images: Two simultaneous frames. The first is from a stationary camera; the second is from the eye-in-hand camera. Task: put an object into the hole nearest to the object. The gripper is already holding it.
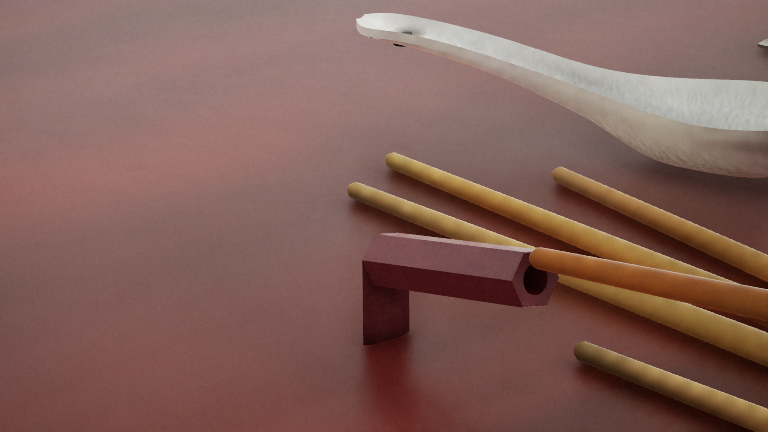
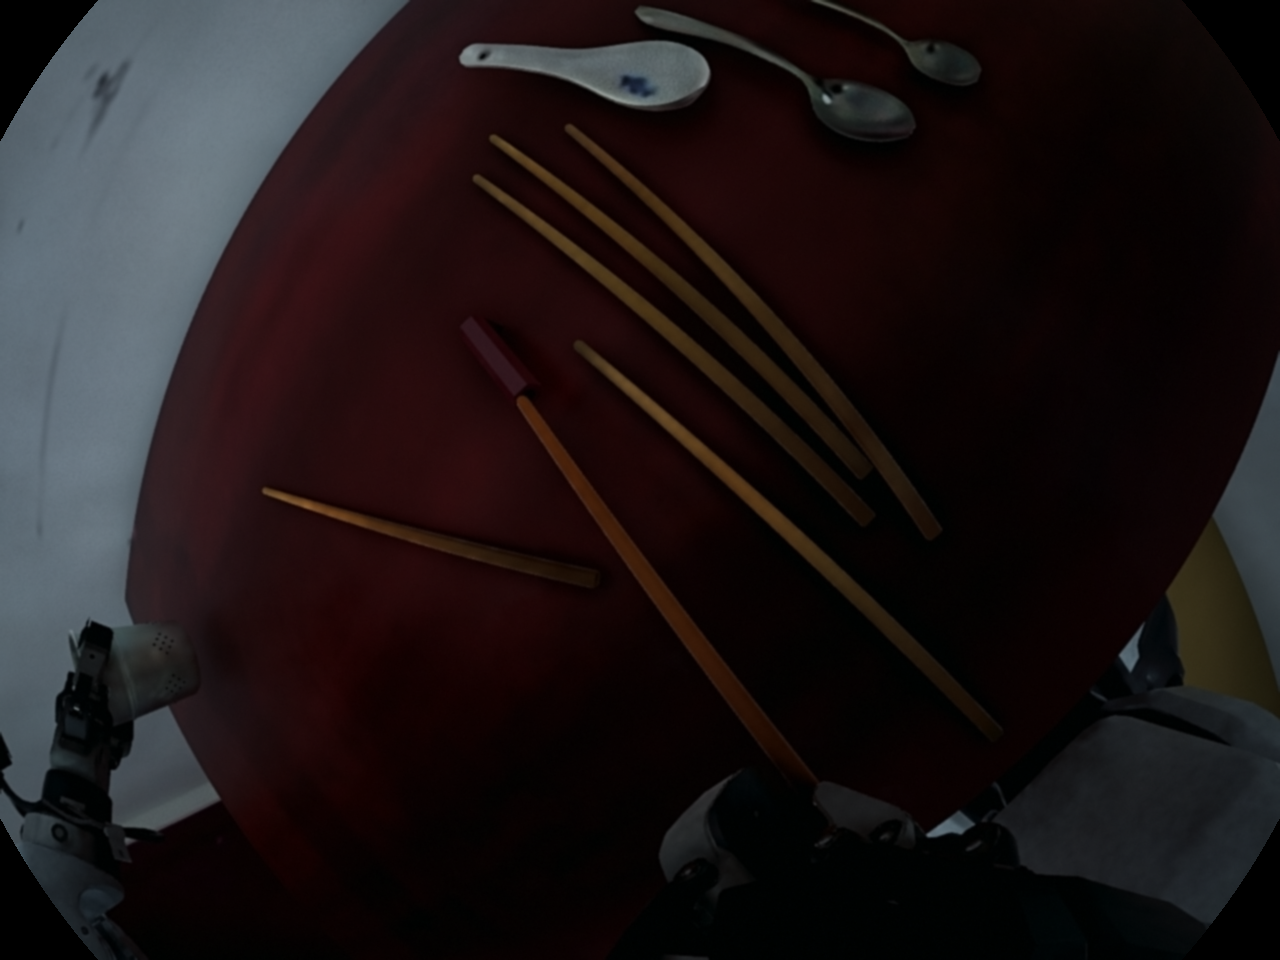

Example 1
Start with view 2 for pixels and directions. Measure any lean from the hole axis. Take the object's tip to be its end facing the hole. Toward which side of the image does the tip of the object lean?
Right
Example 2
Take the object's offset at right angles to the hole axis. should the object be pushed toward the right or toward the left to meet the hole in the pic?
toward the right
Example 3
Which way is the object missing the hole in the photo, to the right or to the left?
It's missing it to the left.
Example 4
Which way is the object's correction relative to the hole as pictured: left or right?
Right
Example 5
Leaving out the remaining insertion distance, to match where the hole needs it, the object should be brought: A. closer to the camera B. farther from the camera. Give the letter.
B
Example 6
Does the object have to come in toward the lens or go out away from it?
out
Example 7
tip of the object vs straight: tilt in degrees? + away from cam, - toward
-3°
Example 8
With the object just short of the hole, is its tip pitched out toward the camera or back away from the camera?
Out toward the camera
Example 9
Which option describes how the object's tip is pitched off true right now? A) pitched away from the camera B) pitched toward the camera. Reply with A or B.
B
